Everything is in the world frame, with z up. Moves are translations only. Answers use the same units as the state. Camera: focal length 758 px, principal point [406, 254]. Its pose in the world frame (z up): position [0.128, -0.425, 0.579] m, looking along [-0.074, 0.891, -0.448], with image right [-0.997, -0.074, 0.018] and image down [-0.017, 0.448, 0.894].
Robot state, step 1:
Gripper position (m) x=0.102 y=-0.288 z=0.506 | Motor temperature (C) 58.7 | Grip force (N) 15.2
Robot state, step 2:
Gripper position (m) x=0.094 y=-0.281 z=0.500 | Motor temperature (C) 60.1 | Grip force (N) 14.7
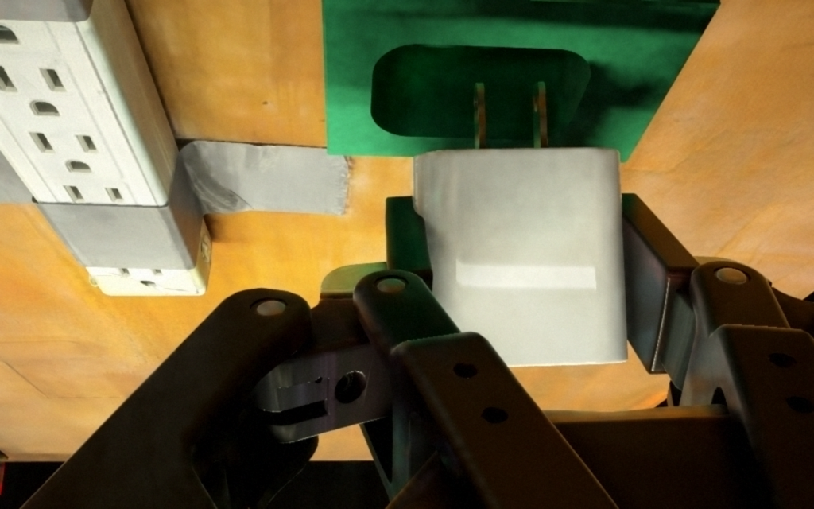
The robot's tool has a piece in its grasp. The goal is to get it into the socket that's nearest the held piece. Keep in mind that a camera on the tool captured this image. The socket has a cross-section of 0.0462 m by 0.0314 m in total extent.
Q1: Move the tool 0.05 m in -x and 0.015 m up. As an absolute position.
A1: x=0.044 y=-0.281 z=0.515
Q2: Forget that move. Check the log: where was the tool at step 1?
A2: x=0.102 y=-0.288 z=0.506
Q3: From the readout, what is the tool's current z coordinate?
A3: 0.500 m
